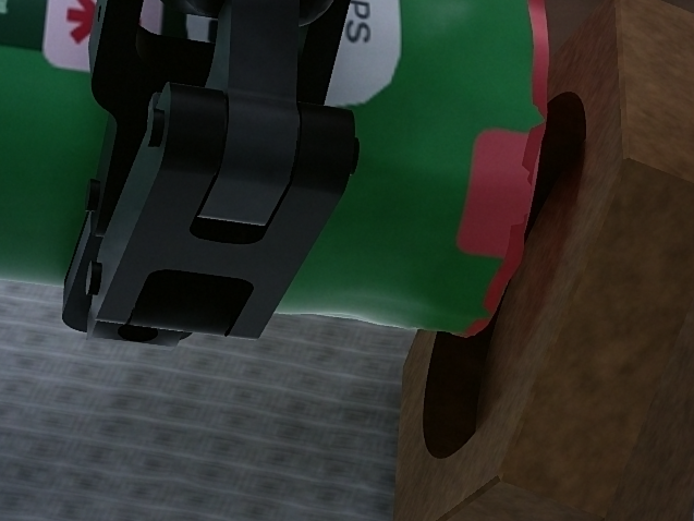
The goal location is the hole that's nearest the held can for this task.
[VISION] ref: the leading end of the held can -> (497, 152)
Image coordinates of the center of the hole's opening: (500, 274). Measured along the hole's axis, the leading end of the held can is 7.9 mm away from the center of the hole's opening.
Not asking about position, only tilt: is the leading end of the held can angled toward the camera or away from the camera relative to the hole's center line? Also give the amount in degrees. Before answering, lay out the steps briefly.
If it were straight, the held can would be seen about 77° from end-on
It's seen about 75° from end-on
Its tail end leans 77 - 75 = 2° toward the camera, so its leading end points away from the camera
=> away, 2 deg

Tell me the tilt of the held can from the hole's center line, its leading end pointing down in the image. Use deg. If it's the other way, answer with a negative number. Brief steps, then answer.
Leading end at (497, 152)
50 mm back along its center line: (219, 112)
If it were straight, that would be at (233, 50)
The difference has a component of 63.2 px down in the image
At about 5.81 px/mm, that's 63.2 / 5.81 = 10.9 mm
Its tail end leans asin(10.9 / 50) = 13° that way, so its leading end points up in the image
=> -13

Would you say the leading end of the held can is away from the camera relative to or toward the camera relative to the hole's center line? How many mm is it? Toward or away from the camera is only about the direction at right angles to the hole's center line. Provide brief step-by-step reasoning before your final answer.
Leading end at (497, 152), hole at (500, 274)
Gap along the axis ≈ 7.9 mm
Pushed straight in, it lands at (537, 167)
Its miss has a component of 3.7 px away from the camera
Scale that way ≈ 1.35 px/mm
Offset = 3.7 / 1.35 = 2.7 mm
=> away, 2.7 mm

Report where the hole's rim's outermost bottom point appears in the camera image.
(431, 455)

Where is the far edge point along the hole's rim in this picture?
(461, 255)

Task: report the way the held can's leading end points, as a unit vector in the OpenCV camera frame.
[0.97, 0.12, 0.22]

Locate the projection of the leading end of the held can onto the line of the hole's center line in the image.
(460, 259)

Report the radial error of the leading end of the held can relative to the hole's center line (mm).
20.1 mm
